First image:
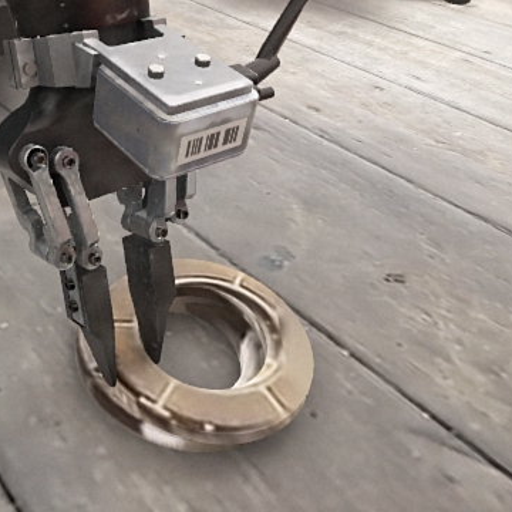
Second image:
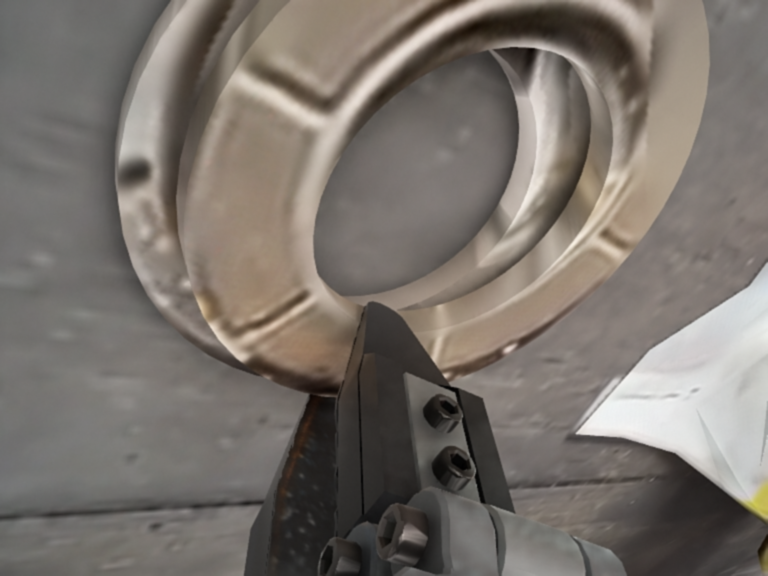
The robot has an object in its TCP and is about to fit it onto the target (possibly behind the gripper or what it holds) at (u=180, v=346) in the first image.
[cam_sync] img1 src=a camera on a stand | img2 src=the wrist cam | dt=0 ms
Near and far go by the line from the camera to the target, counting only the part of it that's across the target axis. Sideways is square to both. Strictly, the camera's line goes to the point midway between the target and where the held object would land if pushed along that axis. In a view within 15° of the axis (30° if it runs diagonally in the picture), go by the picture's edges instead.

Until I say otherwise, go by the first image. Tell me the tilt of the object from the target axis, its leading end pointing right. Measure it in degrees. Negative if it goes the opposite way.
0

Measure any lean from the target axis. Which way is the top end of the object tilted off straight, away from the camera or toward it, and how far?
Toward the camera, 4 degrees

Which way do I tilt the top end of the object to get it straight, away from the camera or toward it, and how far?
Away from the camera, 4 degrees

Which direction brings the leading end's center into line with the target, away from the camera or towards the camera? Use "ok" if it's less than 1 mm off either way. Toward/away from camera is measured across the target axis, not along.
ok
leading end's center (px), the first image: (199, 343)
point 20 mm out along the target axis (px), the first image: (186, 315)
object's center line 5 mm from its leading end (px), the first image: (201, 336)
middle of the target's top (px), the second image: (401, 193)
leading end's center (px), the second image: (454, 192)
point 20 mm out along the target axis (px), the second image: (448, 249)
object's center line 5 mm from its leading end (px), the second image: (466, 207)
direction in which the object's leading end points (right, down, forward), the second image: [-0.38, -0.64, 0.66]
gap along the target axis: 5 mm
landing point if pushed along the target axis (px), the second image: (441, 179)
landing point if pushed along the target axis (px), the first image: (198, 351)

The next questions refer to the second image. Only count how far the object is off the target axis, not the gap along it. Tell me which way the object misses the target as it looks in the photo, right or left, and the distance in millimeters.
Right, 8 millimeters
